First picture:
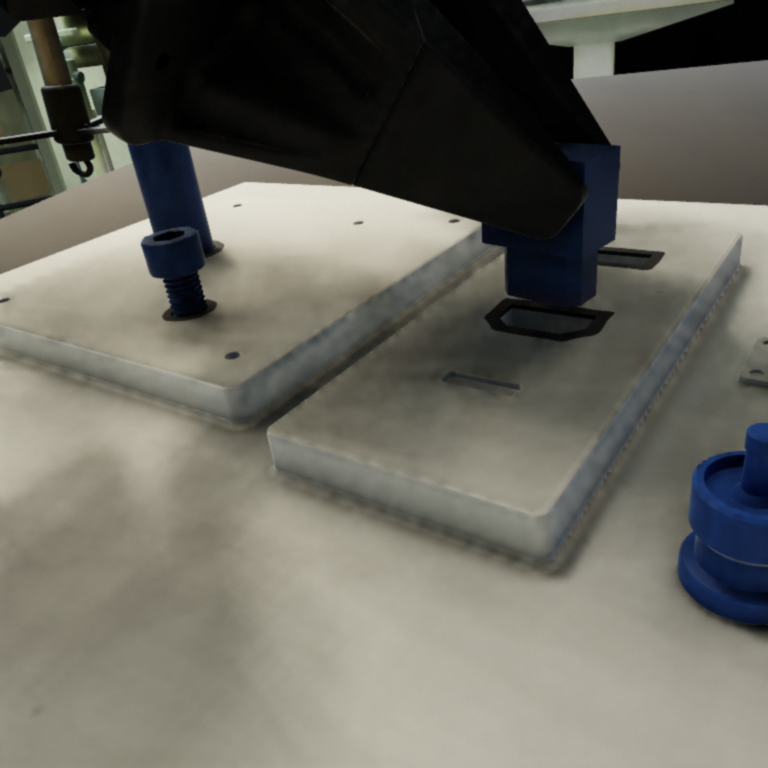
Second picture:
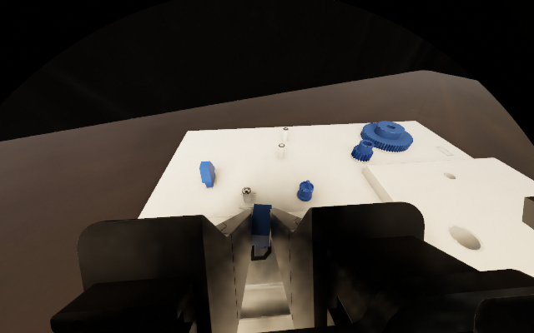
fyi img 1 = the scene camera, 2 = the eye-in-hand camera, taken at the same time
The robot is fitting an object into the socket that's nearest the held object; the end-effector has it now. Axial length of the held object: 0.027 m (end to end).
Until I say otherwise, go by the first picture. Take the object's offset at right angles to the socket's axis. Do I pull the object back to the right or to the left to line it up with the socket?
left
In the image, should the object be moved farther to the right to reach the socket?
No
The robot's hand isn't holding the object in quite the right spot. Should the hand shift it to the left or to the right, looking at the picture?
It should shift it to the left.
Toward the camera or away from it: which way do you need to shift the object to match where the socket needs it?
Away
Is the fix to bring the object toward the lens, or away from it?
Away from the lens, 2.4 mm.
